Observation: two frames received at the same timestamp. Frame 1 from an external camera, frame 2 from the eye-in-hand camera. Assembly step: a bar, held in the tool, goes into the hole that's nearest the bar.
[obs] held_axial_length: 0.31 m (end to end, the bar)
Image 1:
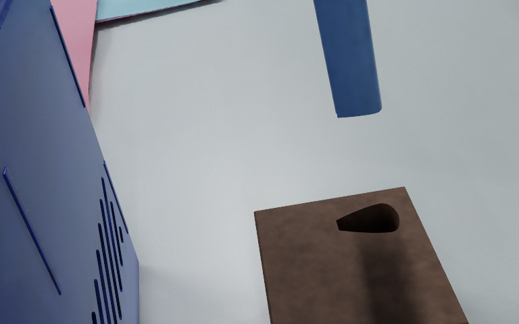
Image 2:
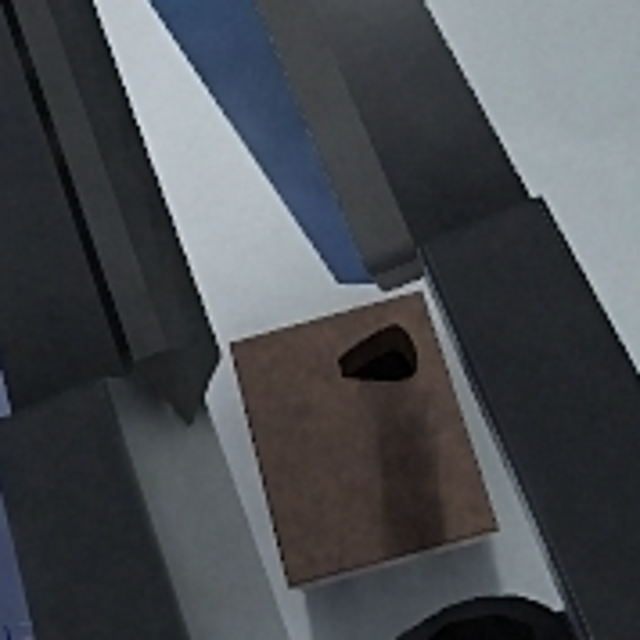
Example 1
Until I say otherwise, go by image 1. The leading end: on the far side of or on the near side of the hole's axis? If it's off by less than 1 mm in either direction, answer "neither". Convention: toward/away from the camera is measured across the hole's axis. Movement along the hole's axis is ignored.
Far side
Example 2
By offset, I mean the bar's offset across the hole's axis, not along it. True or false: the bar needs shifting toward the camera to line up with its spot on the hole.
True
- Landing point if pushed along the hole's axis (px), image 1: (362, 192)
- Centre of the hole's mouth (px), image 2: (377, 357)
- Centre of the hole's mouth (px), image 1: (368, 220)
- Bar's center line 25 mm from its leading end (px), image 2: (348, 239)
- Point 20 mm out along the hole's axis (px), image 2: (376, 339)
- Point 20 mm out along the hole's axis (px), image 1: (366, 165)
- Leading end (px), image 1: (359, 109)
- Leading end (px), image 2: (365, 269)
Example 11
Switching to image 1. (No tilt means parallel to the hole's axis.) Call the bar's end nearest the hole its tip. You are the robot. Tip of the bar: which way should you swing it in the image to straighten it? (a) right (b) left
b
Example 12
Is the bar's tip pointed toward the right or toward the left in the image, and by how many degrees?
Toward the right, 6°
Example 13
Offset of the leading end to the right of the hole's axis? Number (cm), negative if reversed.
-0.1
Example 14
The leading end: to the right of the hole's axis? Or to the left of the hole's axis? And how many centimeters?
0.1 cm left
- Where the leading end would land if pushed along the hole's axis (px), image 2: (367, 302)
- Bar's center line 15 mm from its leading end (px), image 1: (351, 62)
